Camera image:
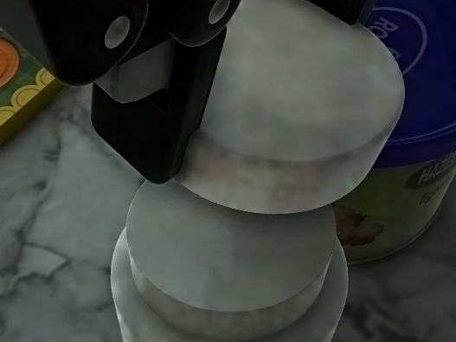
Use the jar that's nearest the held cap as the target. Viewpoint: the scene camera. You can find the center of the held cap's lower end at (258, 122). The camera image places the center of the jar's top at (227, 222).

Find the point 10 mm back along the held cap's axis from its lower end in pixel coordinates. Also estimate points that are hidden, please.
(270, 85)

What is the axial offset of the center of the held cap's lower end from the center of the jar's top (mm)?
8 mm

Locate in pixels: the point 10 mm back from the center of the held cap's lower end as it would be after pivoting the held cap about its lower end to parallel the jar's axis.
(261, 86)

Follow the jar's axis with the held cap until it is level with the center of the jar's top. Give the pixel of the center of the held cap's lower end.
(255, 147)

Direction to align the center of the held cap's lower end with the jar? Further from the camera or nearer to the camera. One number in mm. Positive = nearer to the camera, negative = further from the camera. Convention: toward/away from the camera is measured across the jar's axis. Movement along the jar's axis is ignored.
20

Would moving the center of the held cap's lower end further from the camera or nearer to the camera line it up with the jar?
nearer

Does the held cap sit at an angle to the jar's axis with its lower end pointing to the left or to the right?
left

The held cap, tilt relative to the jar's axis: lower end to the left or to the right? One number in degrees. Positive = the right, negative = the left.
-9

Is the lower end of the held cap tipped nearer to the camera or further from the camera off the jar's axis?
nearer
